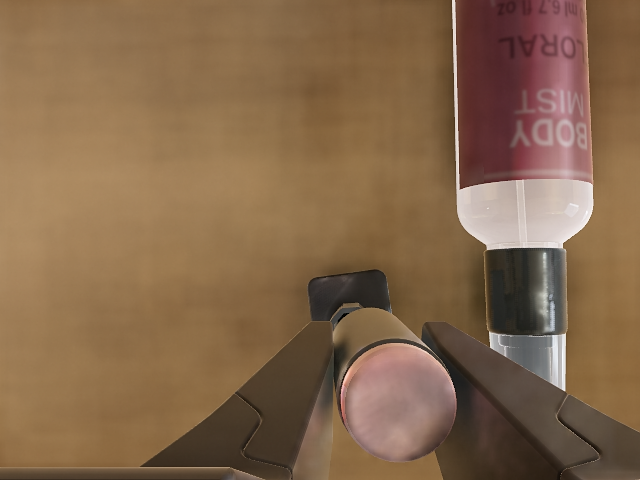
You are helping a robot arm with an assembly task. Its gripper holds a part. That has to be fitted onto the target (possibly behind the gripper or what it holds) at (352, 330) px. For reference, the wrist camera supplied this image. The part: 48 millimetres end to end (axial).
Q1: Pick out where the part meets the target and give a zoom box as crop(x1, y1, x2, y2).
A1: crop(300, 250, 440, 390)
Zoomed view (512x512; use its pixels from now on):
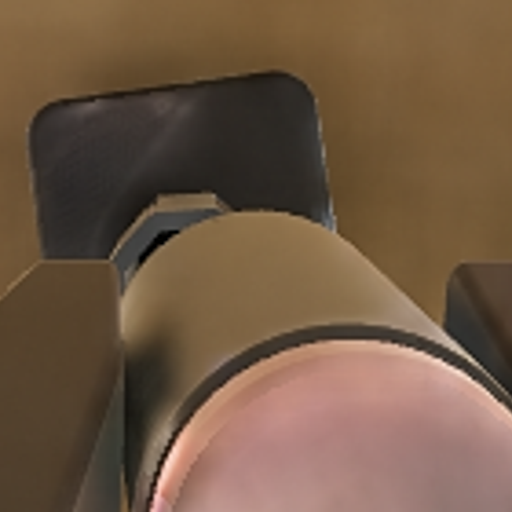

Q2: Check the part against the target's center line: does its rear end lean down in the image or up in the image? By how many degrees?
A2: down, 3°

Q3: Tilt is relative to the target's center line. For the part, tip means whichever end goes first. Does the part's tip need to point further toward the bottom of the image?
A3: Yes

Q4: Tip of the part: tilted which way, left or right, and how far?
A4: 3° to the left

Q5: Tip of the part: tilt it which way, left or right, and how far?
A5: 3° to the right

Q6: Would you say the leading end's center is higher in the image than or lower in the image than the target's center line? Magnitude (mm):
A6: lower, 1.4 mm

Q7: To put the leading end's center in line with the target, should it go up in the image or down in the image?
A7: up

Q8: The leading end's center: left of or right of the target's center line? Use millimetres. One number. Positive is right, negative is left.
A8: 3.7

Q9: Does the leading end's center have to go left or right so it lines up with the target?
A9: left

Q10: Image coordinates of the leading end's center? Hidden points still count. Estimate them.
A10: [257, 359]

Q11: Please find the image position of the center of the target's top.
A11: [191, 294]

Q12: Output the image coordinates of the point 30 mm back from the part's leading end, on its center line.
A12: [314, 469]

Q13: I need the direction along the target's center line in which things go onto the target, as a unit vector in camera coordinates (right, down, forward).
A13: [0.05, 0.08, 1.00]

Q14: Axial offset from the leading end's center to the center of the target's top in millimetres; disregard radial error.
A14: Hard to tell from nearly end-on: about 25 to 42 mm. A side view would settle it.
